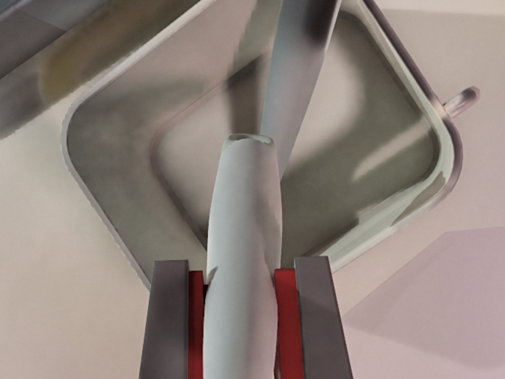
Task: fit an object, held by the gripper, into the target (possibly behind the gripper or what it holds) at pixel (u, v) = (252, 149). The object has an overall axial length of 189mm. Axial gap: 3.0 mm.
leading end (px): (249, 144)
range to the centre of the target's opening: 21.8 cm
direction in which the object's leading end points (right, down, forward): [-0.02, -0.38, 0.93]
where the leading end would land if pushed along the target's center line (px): (251, 145)
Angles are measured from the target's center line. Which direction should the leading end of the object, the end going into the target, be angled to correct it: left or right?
right
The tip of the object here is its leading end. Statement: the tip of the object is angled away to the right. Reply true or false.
false
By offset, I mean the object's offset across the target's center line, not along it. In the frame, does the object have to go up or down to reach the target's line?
It has to go down in the frame.
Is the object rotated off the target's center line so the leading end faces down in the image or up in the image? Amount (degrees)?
14° up
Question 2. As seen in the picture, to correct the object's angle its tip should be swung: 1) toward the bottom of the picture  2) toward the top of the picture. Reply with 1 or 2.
1
